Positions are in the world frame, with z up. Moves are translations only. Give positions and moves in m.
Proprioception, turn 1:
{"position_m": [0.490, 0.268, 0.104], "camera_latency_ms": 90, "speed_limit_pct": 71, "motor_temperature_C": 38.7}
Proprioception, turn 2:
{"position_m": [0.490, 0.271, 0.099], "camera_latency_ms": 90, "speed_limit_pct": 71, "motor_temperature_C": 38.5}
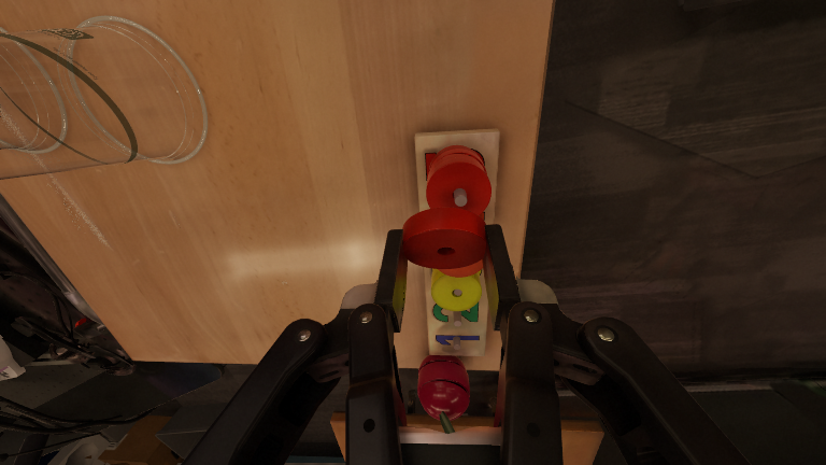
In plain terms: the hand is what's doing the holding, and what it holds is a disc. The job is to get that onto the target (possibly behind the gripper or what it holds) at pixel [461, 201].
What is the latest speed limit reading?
71%
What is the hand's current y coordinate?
0.271
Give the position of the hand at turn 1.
[0.490, 0.268, 0.104]
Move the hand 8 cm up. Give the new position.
[0.490, 0.271, 0.179]
